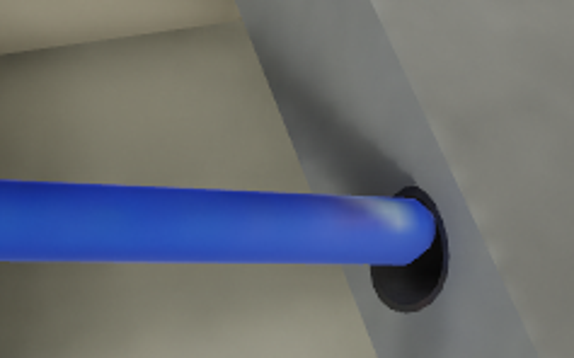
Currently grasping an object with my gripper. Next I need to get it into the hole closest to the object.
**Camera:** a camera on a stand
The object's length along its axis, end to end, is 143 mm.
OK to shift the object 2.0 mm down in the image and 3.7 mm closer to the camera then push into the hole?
No. That move goes the wrong way. Tilt the object's tail end 4° down in the image and 4° closer to the camera, pivoting on its leading end. Shift the object 2.0 mm down in the image and 3.7 mm farther from the camera. Then guide it straight in.

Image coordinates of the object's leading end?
(425, 233)

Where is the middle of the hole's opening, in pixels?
(406, 255)

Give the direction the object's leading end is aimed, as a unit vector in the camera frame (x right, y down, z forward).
[0.80, 0.06, 0.60]

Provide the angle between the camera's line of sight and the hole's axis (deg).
57°

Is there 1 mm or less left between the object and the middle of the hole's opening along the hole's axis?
Yes

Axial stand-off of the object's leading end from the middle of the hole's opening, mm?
0.1 mm

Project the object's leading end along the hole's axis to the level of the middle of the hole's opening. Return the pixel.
(426, 233)

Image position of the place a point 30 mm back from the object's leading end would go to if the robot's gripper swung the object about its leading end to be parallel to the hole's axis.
(109, 251)

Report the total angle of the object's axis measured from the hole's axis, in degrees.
6°
